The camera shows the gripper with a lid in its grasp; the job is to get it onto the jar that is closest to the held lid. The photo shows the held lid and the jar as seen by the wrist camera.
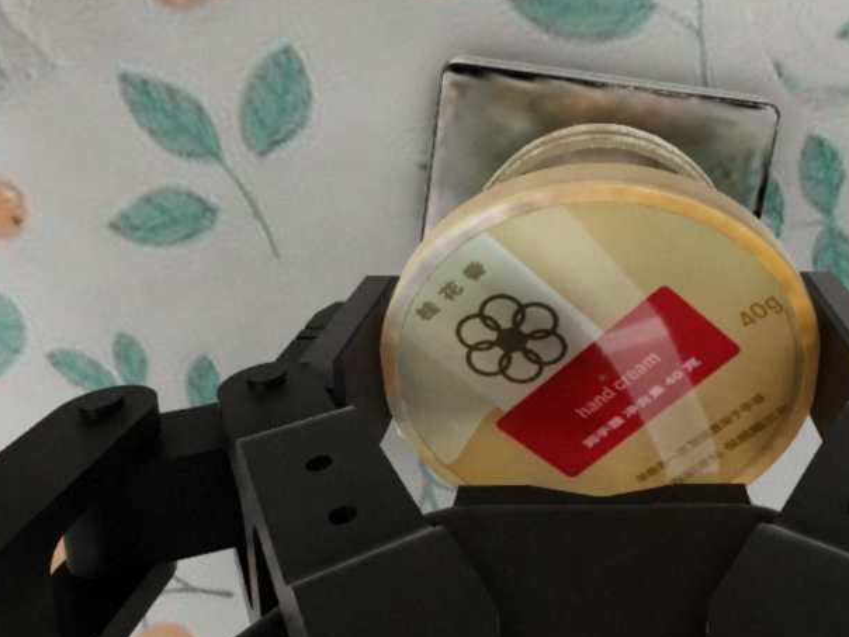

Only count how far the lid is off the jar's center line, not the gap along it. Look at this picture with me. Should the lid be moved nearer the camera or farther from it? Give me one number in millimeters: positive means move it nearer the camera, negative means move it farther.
-9.1 mm
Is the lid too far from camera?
No
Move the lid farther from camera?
Yes
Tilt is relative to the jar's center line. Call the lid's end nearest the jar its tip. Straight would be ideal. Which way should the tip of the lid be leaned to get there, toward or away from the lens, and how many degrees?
Away from the lens, 15°
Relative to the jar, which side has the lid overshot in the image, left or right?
Left
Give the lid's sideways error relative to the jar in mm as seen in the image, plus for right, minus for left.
-0.7 mm
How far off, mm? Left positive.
0.7 mm
